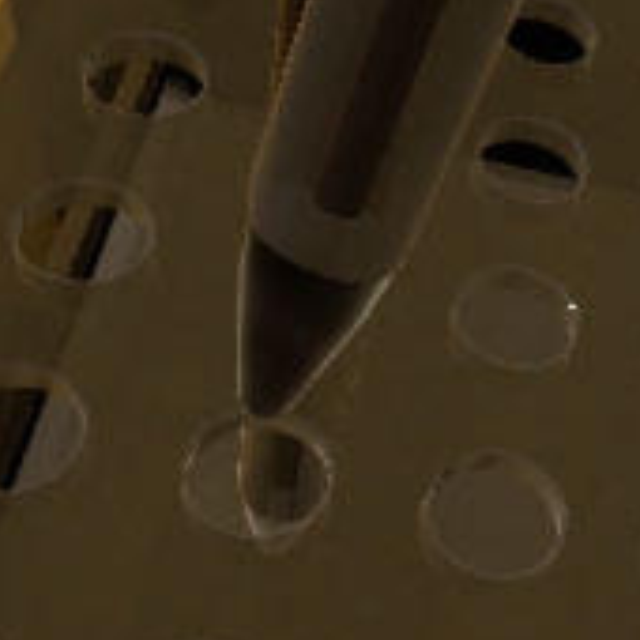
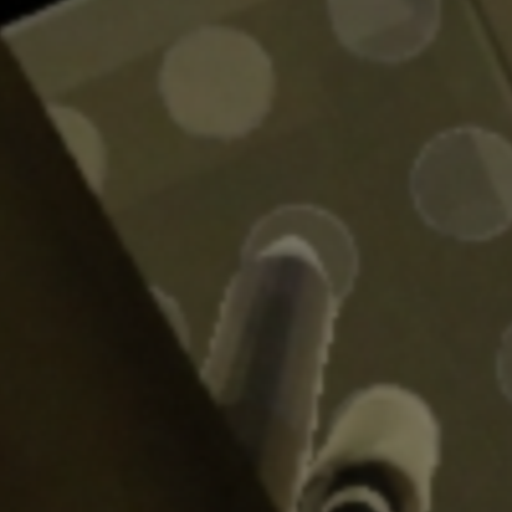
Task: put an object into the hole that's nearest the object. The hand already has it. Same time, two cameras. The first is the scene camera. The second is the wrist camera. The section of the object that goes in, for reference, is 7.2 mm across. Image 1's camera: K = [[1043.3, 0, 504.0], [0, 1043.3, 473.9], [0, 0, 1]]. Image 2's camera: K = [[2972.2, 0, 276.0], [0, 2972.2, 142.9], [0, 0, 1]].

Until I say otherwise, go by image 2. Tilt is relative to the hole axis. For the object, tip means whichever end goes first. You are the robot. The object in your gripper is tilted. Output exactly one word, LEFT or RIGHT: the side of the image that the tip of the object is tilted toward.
RIGHT
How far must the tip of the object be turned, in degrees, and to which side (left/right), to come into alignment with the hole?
2 degrees, left
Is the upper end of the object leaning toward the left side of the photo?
Yes
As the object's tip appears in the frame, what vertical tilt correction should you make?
Tip tilted down
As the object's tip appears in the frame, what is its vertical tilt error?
Tip tilted up
